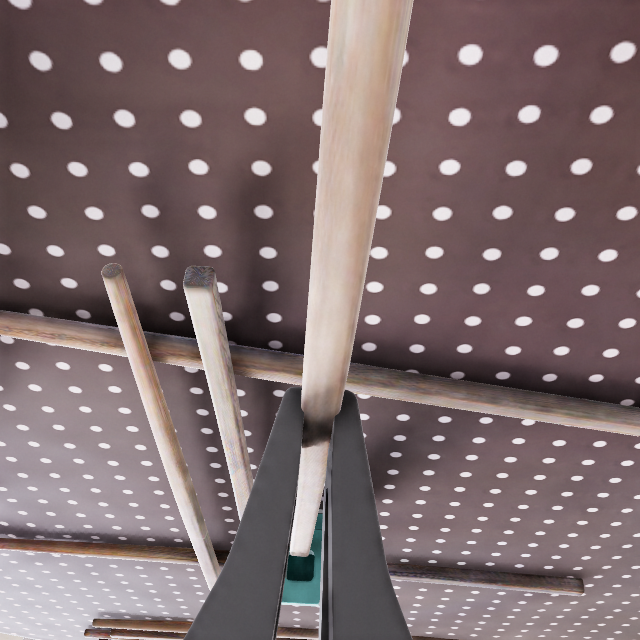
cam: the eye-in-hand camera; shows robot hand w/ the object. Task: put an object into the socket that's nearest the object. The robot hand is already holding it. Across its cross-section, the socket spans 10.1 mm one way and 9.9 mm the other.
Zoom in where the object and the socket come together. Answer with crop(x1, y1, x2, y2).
crop(220, 490, 340, 610)
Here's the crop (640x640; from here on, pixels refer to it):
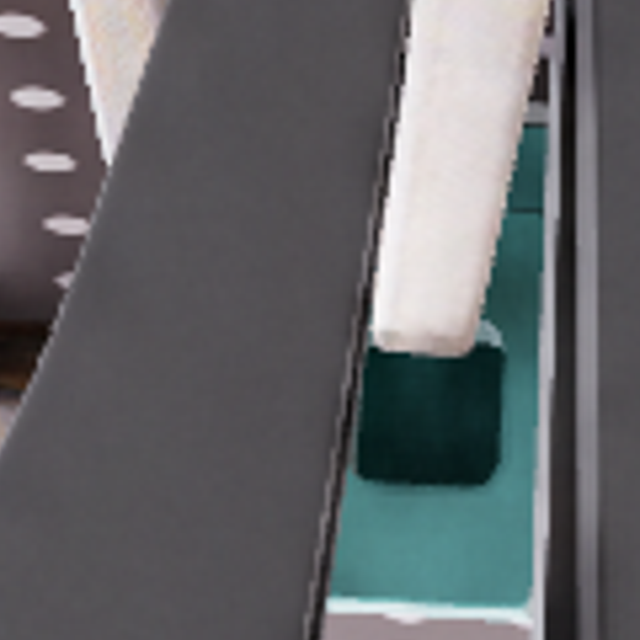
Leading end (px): (426, 302)
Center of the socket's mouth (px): (423, 399)
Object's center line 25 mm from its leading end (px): (436, 220)
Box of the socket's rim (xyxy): [338, 312, 506, 489]
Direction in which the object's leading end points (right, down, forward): [-0.05, 0.46, 0.88]
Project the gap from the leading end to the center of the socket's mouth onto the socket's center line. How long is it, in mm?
Hard to tell when looking along the axis: probably 0 to 18 mm. A side view would help.
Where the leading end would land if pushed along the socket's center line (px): (427, 305)
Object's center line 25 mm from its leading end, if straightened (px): (408, 258)
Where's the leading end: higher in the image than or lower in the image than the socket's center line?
Higher
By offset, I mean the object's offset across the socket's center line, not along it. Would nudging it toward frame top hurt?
Yes
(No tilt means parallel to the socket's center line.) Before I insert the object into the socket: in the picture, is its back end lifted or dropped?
Lifted
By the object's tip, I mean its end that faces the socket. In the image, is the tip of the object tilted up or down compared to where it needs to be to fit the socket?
down
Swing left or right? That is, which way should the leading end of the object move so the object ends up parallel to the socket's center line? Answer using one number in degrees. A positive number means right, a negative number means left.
4
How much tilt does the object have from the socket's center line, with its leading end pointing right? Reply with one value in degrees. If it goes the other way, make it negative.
-4
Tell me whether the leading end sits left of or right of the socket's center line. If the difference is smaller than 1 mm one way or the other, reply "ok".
ok
